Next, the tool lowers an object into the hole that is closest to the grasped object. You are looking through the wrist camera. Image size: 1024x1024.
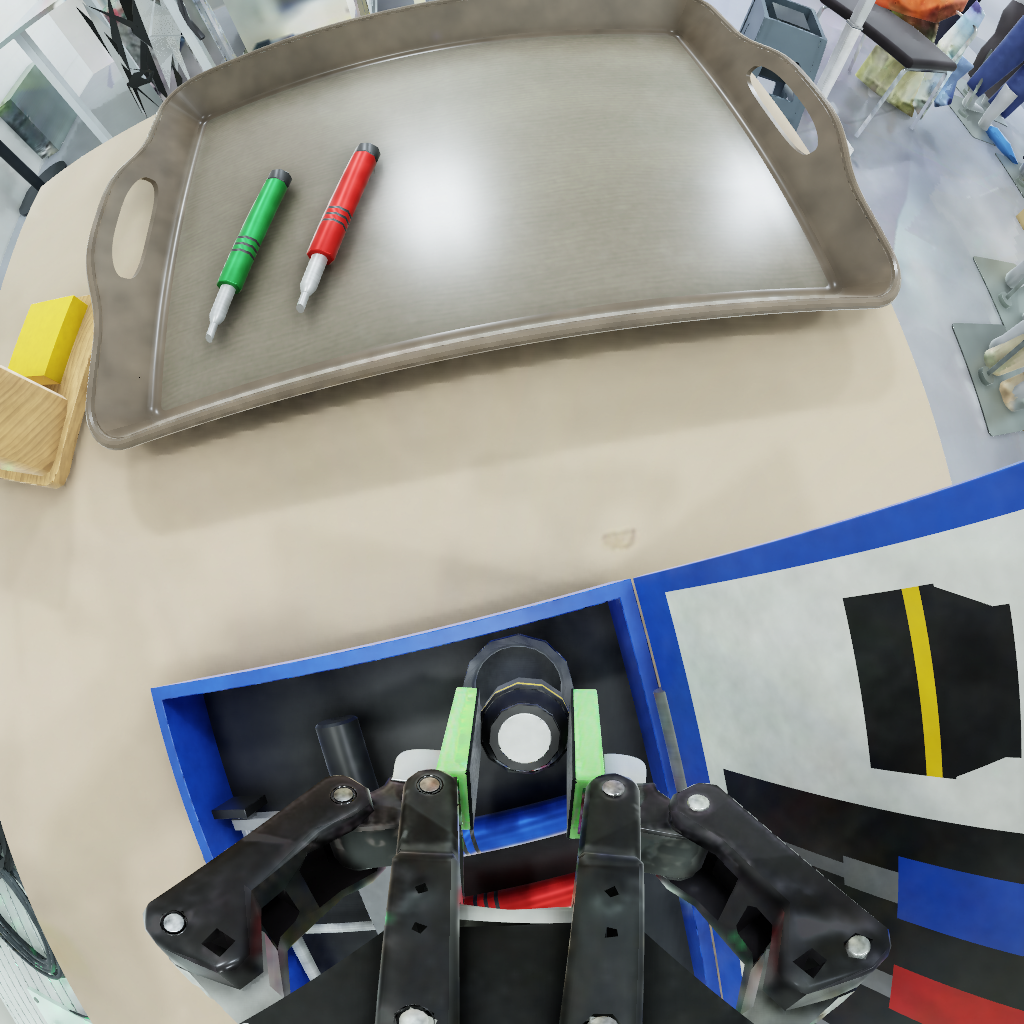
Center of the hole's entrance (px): x=518, y=689
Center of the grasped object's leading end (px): x=526, y=719
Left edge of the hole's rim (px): x=472, y=689
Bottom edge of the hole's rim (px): x=517, y=732
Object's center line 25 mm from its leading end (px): x=524, y=739
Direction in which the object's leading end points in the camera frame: [0.05, 0.17, 0.98]
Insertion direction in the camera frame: [0.03, 0.16, 0.99]
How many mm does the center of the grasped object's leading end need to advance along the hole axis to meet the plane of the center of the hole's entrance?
Hard to tell from nearly end-on: probably 9 to 29 mm. A side view would help.
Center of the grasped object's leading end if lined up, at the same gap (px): x=517, y=696
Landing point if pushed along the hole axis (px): x=526, y=710
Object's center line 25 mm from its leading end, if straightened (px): x=525, y=739
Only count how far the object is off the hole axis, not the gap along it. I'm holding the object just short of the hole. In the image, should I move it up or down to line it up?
up
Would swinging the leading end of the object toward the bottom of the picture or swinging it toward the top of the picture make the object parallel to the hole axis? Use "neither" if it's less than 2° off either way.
neither
